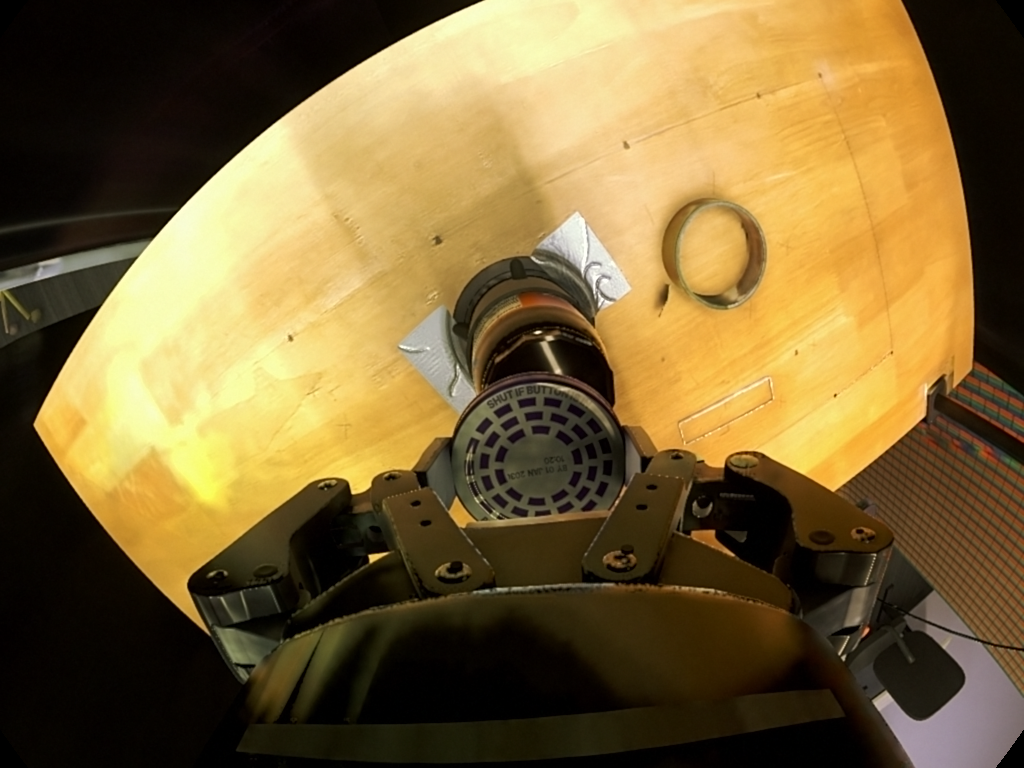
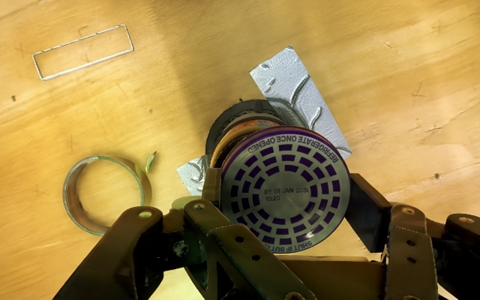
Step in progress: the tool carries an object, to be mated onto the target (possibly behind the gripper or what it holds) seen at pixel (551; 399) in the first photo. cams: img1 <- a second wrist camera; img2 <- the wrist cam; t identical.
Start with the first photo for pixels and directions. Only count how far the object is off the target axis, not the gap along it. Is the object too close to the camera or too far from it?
Too far
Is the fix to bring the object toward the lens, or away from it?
Toward the lens, 4.9 mm.
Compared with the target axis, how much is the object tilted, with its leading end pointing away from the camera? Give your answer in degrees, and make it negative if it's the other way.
10
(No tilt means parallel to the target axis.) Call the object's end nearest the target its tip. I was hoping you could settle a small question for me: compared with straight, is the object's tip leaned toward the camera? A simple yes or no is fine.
No
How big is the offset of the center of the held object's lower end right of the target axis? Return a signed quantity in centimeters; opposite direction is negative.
-1.20
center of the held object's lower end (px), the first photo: (538, 459)
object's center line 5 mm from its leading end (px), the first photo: (538, 464)
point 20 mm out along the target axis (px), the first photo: (559, 419)
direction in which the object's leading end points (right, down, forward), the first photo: [0.04, -0.22, 0.97]
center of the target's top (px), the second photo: (259, 184)
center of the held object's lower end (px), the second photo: (282, 188)
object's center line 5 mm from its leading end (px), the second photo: (284, 193)
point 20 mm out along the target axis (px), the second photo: (259, 192)
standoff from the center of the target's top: 3.62 cm
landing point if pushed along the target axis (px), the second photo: (277, 173)
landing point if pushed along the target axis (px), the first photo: (528, 416)
